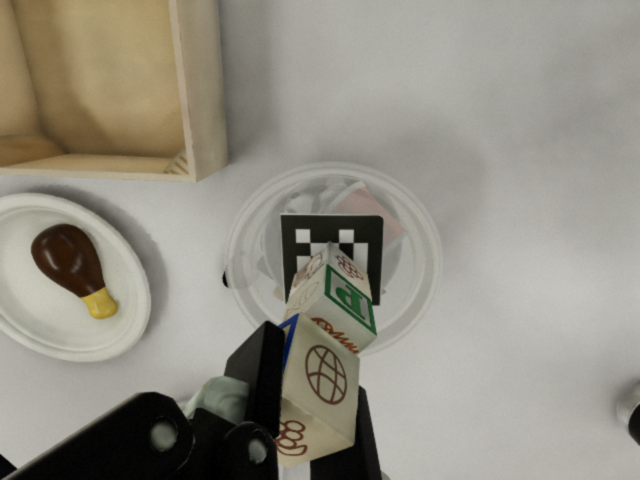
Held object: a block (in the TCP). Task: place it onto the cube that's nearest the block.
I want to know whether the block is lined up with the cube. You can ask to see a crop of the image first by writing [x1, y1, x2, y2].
[140, 170, 430, 460]
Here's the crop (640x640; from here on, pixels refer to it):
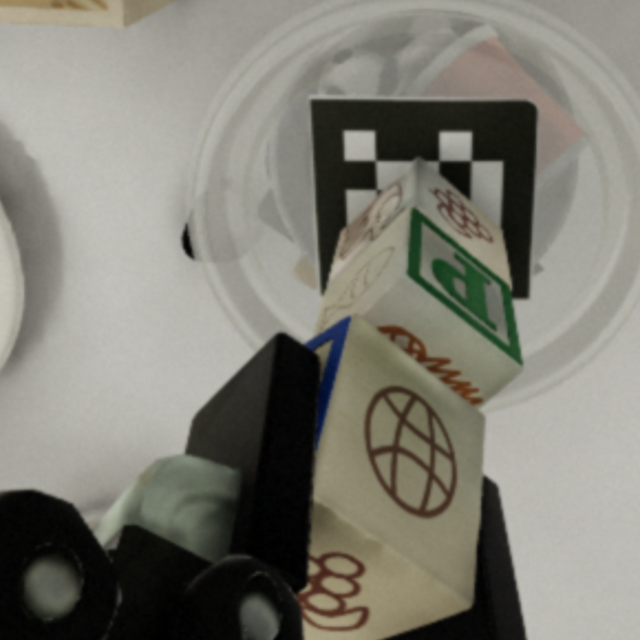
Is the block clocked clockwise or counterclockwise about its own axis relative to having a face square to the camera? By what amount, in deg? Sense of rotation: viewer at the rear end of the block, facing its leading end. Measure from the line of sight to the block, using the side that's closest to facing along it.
35° clockwise
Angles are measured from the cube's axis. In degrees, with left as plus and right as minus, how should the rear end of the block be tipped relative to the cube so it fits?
-4°
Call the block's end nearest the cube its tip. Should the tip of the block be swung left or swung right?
It should be swung left.
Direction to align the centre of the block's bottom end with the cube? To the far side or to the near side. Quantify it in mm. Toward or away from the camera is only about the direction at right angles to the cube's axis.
6.3 mm to the far side
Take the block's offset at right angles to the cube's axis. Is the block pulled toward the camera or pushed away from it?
pulled
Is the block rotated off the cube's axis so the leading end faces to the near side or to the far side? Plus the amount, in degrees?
14° to the near side
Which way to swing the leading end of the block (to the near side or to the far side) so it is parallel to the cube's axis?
far side
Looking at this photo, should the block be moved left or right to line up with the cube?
It should be moved right.
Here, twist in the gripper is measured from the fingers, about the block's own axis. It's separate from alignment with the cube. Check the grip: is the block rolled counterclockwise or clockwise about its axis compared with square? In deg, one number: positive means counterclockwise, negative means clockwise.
-3
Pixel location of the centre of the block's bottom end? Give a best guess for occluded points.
(358, 401)
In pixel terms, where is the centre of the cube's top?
(412, 373)
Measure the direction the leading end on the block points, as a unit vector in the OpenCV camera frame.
[0.14, -0.56, 0.82]
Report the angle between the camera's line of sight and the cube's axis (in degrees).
37
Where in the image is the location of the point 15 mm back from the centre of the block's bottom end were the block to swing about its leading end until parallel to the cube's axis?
(348, 470)
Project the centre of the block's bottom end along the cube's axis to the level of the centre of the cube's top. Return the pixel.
(367, 339)
